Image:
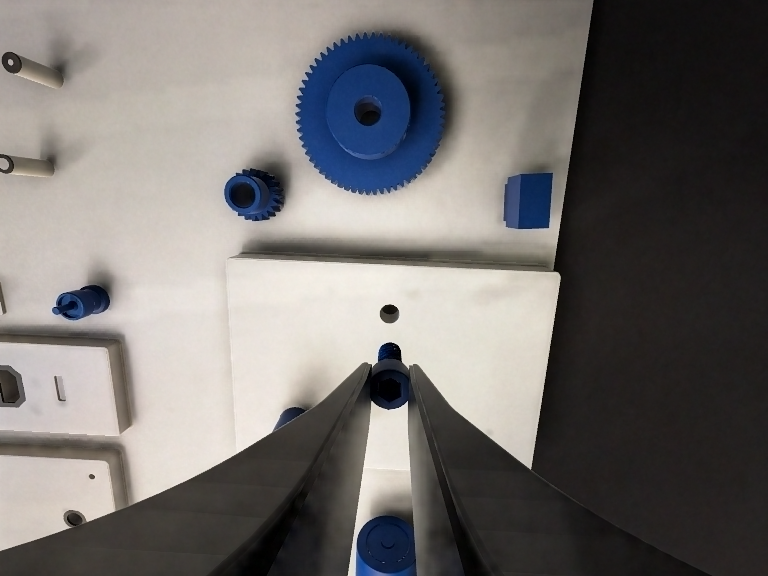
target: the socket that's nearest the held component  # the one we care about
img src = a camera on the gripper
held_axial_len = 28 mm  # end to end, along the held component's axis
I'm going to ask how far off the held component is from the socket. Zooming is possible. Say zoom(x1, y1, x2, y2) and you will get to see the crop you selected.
zoom(340, 290, 460, 410)
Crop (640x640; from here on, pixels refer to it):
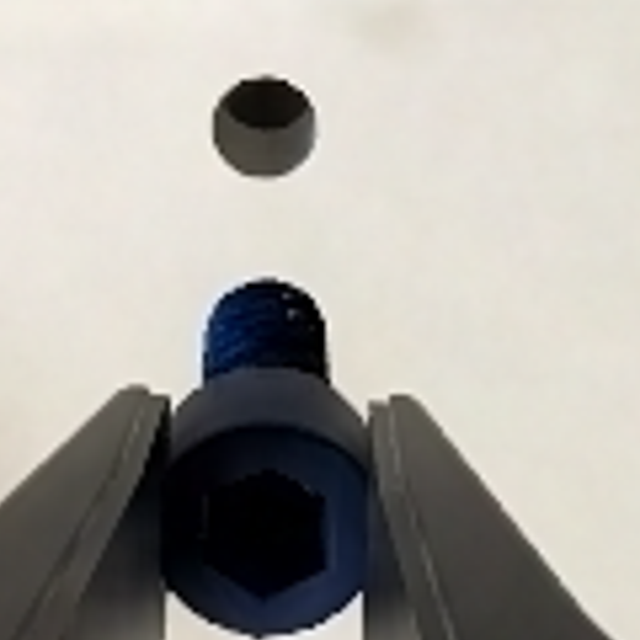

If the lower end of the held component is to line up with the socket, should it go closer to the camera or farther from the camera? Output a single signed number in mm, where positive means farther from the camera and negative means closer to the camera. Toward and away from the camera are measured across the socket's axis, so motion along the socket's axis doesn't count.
-4.4

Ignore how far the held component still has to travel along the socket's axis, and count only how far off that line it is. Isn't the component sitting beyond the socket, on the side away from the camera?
Yes
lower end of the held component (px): (265,332)
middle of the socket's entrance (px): (264,127)
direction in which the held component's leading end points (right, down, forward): [0.02, -0.21, 0.98]
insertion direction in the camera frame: [0.03, -0.22, 0.98]
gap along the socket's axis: 33.9 mm
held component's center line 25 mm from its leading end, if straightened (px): (260,509)
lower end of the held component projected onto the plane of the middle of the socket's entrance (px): (270,177)
